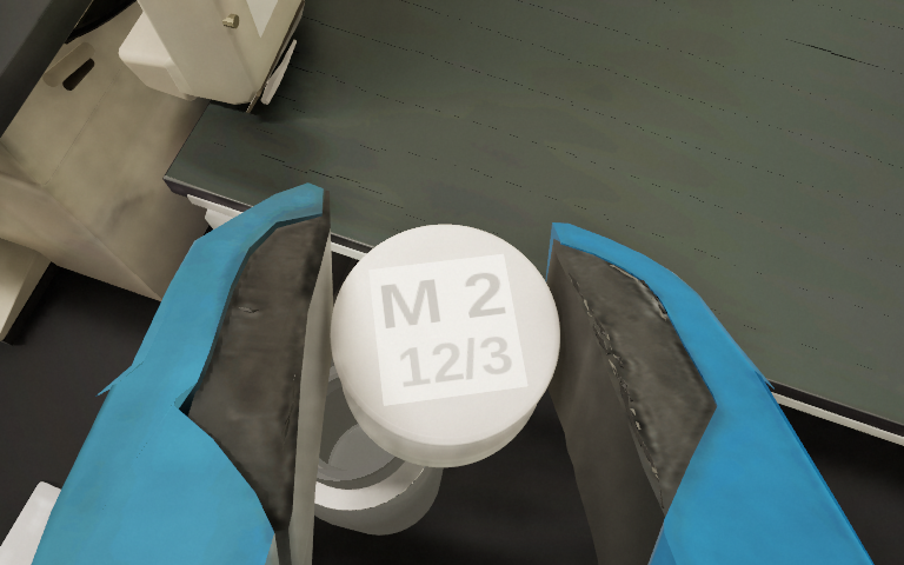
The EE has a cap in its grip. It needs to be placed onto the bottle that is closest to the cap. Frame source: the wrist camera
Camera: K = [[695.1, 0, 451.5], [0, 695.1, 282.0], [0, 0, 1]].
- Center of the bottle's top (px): [341, 402]
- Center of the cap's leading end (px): [442, 364]
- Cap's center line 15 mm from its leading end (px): [444, 345]
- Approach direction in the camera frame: [-0.04, 0.36, 0.93]
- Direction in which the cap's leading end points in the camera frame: [-0.04, 0.35, 0.94]
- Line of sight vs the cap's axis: 14°

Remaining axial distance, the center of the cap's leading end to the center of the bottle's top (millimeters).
Hard to tell from nearly end-on: probably 8 to 26 mm. A look from the side would help.
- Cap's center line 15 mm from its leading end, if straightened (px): [444, 344]
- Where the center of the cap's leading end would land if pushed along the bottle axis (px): [440, 385]

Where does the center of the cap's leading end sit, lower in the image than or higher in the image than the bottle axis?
Higher

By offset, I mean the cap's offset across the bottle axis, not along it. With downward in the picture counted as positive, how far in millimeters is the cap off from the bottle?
-4.1 mm

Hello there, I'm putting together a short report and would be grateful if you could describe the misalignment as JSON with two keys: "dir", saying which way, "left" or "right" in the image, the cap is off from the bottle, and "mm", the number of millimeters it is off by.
{"dir": "right", "mm": 22.6}

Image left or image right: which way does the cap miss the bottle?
Image right
